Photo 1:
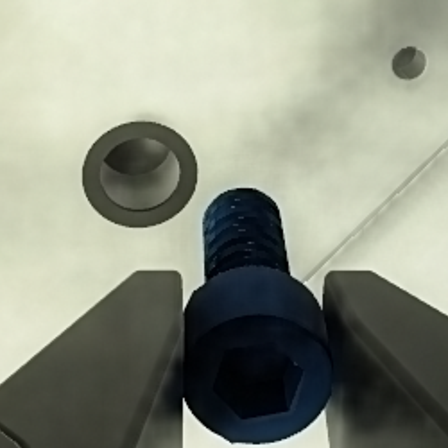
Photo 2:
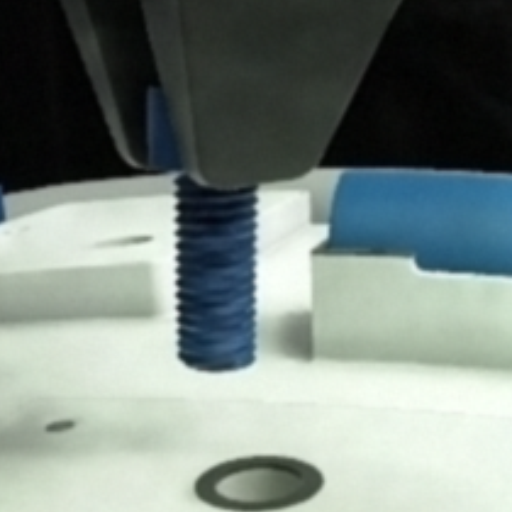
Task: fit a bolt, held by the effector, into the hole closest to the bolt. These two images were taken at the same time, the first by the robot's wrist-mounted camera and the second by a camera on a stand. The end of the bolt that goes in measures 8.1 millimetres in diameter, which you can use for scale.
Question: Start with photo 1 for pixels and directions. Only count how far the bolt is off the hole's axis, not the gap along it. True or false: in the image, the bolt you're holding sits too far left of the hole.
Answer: False

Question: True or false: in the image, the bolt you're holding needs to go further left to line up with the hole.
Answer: True

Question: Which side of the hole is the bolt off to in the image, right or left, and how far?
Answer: Right, 9 mm

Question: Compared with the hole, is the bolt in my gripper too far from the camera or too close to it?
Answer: It's too far from the camera.

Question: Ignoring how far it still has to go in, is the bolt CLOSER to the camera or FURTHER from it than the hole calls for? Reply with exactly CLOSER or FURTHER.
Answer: FURTHER

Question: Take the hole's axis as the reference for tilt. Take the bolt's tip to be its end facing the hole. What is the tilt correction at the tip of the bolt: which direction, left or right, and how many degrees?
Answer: Left, 5.6°

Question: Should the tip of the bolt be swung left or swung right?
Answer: It should be swung left.
